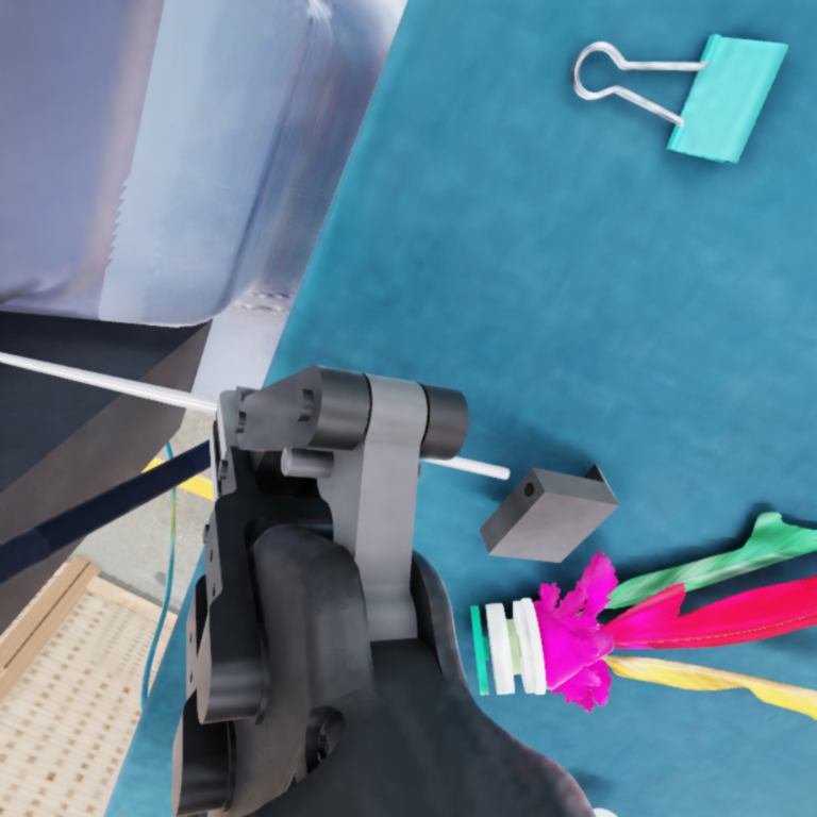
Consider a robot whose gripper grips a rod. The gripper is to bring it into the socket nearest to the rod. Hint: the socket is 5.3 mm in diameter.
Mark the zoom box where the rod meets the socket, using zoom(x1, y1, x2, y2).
zoom(440, 400, 580, 540)
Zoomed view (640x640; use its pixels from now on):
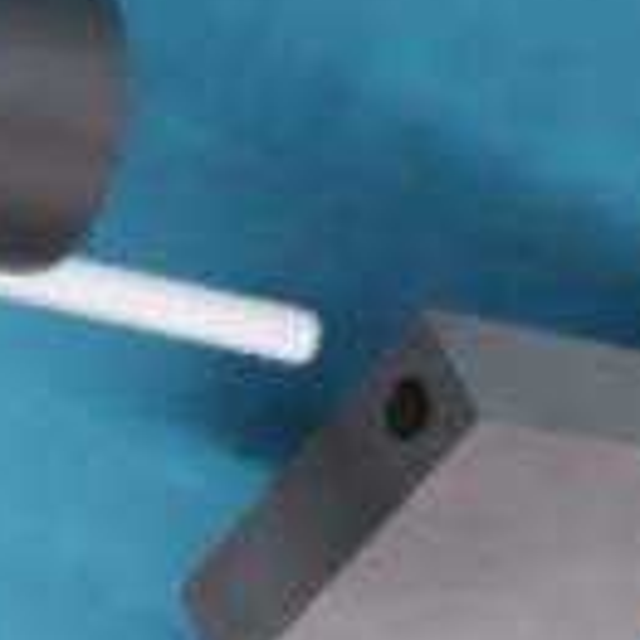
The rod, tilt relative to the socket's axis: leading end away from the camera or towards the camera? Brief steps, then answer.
Leading end at [308, 339]
20 mm back along its center line: [89, 288]
If it were straight, that would be at [110, 300]
The difference has a component of 27.2 px away from the camera
At about 7.11 px/mm, that's 27.2 / 7.11 = 3.8 mm
Its back end leans asin(3.8 / 20) = 11° that way, so its leading end points towards the camera
Answer: towards
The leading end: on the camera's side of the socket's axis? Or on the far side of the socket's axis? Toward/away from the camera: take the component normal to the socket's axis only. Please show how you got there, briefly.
Leading end at [308, 339], socket at [407, 409]
Gap along the axis ≈ 5.9 mm
Pushed straight in, it lands at [363, 349]
Its miss has a component of 53.1 px away from the camera
Scale that way ≈ 8.14 px/mm
Offset = 53.1 / 8.14 = 6.5 mm
Answer: far side
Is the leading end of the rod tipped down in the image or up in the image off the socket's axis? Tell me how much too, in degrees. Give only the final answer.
down, 2 degrees
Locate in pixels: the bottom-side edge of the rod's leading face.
[303, 365]
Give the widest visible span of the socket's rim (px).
65 px
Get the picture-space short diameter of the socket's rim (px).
44 px
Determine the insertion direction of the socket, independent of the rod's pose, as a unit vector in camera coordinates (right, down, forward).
[0.86, 0.21, 0.46]
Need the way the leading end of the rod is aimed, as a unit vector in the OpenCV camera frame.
[0.93, 0.24, 0.28]
